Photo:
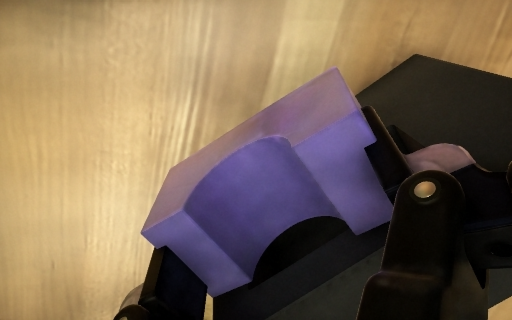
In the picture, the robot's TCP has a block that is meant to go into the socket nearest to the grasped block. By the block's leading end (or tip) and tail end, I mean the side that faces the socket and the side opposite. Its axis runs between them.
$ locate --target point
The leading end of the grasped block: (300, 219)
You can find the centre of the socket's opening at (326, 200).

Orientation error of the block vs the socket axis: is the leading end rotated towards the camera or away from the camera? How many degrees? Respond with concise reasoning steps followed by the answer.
If it were straight, the block would be seen about 56° from end-on
It's seen about 55° from end-on
Its tail end leans 56 - 55 = 1° towards the camera, so its leading end points away from the camera
Answer: 1° away
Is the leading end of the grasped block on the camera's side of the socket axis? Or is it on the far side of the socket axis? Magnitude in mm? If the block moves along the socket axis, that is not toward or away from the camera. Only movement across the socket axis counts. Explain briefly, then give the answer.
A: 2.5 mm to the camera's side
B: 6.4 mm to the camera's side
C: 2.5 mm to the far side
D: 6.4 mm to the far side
Leading end at (300, 219), socket at (326, 200)
Gap along the axis ≈ 2.0 mm
Pushed straight in, it lands at (303, 223)
Its miss has a component of 4.0 px towards the camera
Scale that way ≈ 1.57 px/mm
Offset = 4.0 / 1.57 = 2.5 mm
Answer: A
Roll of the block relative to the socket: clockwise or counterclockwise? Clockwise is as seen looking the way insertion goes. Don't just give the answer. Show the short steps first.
Across its leading end, its midline runs from (218, 259) to (399, 171)
Matched to the socket, that would run from (217, 272) to (391, 161)
So it's rolled about 11° clockwise
Answer: Clockwise
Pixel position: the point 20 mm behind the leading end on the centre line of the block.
(270, 181)
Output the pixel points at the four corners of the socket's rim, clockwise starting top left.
(240, 225), (391, 123), (451, 164), (248, 293)
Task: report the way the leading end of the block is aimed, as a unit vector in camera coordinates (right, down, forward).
[0.57, 0.72, 0.40]
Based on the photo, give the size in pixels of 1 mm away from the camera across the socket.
1.5
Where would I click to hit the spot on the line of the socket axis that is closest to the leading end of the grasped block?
(324, 196)
